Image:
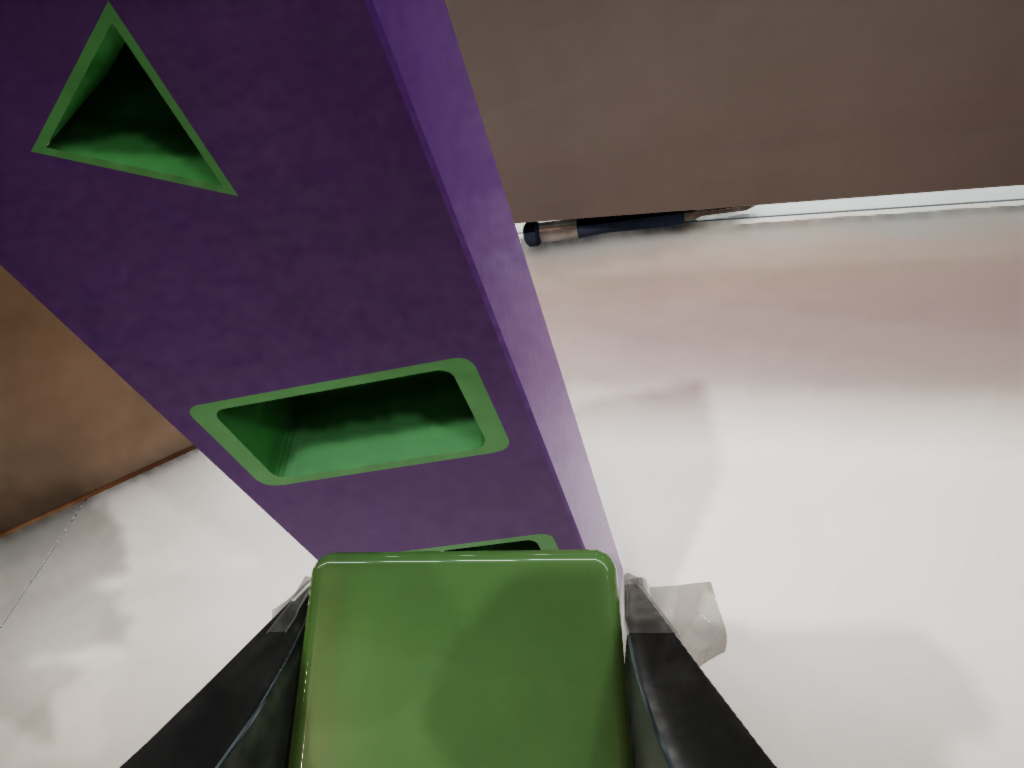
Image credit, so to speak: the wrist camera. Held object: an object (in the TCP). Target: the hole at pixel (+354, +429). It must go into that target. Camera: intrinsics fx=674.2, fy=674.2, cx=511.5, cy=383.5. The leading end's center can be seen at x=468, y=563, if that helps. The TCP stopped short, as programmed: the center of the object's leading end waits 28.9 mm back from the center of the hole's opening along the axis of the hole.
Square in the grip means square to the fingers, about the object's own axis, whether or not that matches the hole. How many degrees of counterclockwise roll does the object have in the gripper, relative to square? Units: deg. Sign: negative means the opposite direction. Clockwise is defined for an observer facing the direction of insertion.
-2
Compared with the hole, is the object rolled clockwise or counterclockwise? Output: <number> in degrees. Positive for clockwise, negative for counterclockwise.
14
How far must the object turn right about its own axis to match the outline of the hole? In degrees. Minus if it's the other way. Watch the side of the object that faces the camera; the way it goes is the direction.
-14
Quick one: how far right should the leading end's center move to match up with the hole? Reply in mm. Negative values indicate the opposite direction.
-21.9
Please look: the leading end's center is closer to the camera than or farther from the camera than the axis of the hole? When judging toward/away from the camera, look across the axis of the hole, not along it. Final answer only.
closer
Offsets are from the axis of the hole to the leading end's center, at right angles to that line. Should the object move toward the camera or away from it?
away
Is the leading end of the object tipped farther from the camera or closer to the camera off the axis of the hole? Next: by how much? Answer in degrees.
13 degrees closer
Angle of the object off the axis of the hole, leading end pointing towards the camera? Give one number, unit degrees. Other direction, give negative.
13
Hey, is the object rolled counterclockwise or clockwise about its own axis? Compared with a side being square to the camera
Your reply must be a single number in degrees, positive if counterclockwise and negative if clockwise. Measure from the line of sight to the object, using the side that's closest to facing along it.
4
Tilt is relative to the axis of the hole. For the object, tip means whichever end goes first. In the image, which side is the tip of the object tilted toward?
Left
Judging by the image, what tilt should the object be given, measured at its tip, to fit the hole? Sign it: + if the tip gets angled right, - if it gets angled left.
3°
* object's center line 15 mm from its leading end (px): x=466, y=666
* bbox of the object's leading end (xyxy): [314, 545, 613, 578]
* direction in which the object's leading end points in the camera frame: [-0.01, -0.89, 0.45]
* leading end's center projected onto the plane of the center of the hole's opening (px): x=474, y=418
